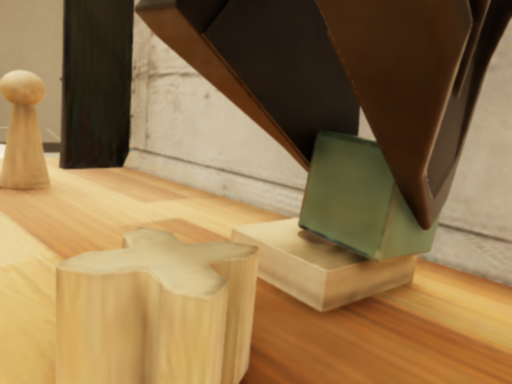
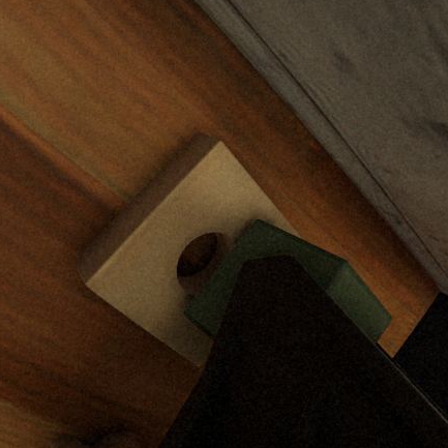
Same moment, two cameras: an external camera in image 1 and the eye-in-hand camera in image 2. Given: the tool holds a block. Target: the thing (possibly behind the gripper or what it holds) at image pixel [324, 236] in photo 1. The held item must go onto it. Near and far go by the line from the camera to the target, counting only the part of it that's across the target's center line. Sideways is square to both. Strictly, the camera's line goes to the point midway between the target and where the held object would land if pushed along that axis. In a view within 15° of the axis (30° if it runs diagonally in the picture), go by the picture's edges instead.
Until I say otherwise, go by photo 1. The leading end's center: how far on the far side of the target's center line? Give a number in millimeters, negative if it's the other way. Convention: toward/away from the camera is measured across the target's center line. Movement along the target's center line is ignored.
-7
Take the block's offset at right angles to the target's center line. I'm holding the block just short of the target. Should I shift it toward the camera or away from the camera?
I should shift it away from the camera.
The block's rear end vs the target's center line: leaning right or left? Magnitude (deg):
right, 5 deg
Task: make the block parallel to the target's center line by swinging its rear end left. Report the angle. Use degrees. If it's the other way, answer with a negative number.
5
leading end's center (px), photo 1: (363, 240)
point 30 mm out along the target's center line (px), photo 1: (335, 143)
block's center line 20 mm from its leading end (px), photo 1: (378, 175)
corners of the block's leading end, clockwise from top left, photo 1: (295, 227), (351, 222), (431, 253), (378, 264)
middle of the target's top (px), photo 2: (210, 265)
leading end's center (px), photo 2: (251, 292)
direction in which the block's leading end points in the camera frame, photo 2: [-0.61, -0.20, 0.76]
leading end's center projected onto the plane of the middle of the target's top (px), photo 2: (245, 288)
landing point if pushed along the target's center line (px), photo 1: (361, 248)
